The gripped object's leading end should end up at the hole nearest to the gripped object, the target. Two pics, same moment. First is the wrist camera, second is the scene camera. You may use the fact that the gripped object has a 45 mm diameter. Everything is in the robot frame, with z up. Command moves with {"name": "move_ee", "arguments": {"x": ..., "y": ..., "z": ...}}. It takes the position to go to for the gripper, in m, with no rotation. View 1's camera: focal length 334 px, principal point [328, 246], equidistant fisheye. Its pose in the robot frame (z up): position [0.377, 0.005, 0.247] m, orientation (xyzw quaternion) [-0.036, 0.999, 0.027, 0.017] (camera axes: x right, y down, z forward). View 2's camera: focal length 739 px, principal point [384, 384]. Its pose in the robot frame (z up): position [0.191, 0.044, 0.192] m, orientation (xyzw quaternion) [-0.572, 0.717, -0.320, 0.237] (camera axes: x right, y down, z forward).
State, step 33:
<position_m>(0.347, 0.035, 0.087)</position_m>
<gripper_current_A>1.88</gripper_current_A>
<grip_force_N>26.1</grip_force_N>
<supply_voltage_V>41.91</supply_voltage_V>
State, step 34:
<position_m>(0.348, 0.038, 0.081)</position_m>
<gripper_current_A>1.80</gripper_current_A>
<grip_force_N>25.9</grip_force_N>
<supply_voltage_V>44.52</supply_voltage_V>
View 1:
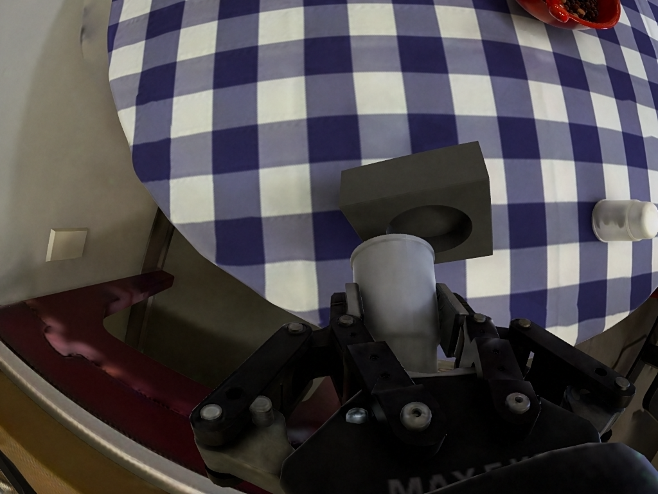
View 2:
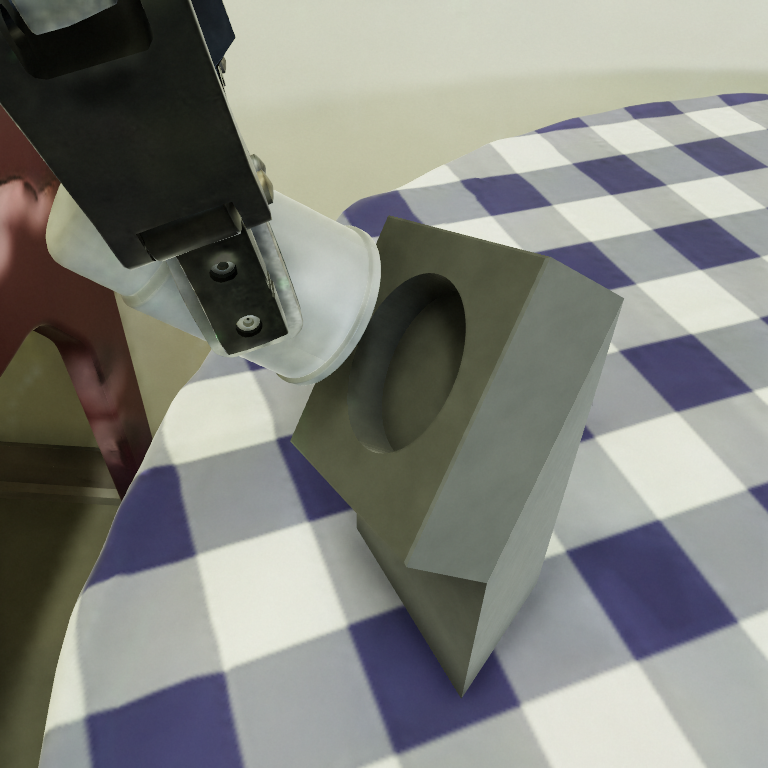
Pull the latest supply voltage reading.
44.52 V
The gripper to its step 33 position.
{"name": "move_ee", "arguments": {"x": 0.347, "y": 0.035, "z": 0.087}}
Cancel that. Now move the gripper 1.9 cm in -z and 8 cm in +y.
{"name": "move_ee", "arguments": {"x": 0.348, "y": 0.118, "z": 0.062}}
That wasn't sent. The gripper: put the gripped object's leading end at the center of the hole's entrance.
{"name": "move_ee", "arguments": {"x": 0.327, "y": 0.022, "z": 0.076}}
